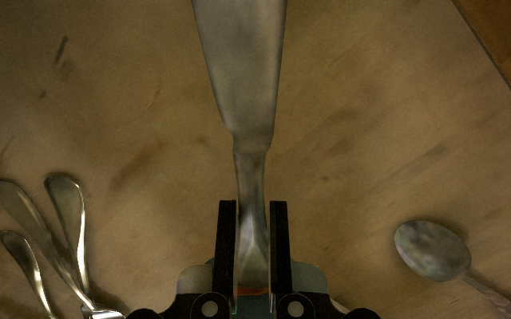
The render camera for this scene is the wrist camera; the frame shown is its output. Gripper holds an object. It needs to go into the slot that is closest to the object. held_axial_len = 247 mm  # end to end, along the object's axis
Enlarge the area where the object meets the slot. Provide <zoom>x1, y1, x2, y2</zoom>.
<zoom>170, 99, 390, 319</zoom>
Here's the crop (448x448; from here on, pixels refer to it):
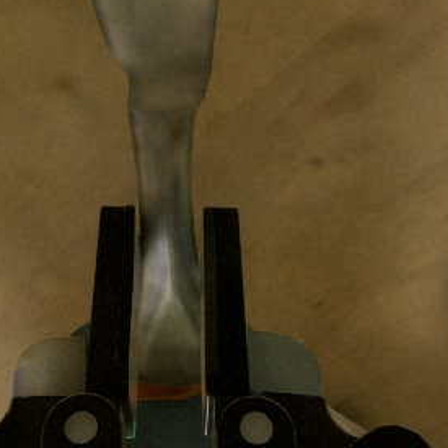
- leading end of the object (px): (176, 382)
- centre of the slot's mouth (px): (139, 384)
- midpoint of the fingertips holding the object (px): (168, 237)
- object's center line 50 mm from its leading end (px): (171, 297)
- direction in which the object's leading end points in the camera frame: [0.03, 0.64, 0.77]
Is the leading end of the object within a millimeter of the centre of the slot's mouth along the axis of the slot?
yes
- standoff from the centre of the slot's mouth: 0.4 mm
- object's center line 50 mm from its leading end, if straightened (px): (170, 254)
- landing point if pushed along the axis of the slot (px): (176, 382)
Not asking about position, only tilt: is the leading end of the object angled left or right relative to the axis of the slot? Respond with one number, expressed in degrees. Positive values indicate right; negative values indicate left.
+0.9
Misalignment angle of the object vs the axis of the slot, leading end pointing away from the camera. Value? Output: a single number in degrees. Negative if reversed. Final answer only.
+13.9
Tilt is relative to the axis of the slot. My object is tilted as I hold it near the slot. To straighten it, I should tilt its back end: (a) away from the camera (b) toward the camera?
a
